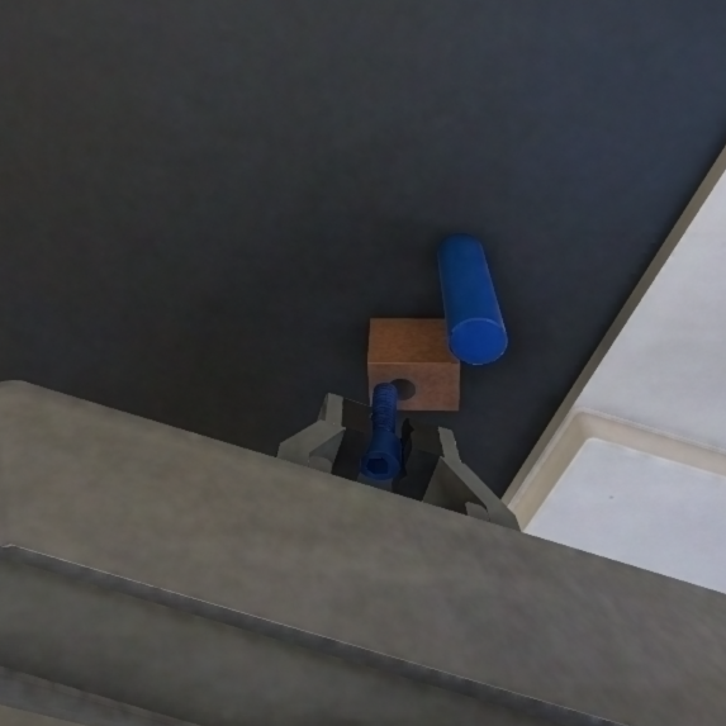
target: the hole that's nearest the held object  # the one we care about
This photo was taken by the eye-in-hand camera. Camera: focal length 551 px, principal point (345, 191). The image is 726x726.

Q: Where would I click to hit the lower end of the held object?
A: (385, 391)

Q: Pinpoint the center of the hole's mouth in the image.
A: (401, 389)

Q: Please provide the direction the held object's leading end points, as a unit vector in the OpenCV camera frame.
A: [0.11, -0.46, 0.88]

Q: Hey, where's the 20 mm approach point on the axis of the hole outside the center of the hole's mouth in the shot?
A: (401, 435)

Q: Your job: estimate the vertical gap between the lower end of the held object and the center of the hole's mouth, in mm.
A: 6.8

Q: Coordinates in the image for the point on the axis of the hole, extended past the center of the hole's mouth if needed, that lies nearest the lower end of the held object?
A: (401, 404)

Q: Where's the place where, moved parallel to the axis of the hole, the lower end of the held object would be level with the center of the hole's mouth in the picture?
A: (385, 377)

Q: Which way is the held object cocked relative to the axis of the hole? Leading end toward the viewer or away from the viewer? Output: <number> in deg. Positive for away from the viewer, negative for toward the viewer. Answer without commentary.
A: -4

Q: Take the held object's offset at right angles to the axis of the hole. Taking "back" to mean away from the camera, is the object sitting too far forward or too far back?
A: too far forward

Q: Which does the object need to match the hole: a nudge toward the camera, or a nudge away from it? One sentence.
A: It needs a nudge away from the camera.

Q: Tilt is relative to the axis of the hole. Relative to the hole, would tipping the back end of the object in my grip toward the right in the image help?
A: Yes

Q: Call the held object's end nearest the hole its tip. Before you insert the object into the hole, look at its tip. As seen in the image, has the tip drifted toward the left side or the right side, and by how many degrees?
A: The right side, 2 degrees

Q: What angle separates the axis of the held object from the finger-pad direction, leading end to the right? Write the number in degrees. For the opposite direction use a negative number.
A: 0

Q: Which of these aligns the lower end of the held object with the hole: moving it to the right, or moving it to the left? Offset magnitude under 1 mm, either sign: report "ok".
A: right
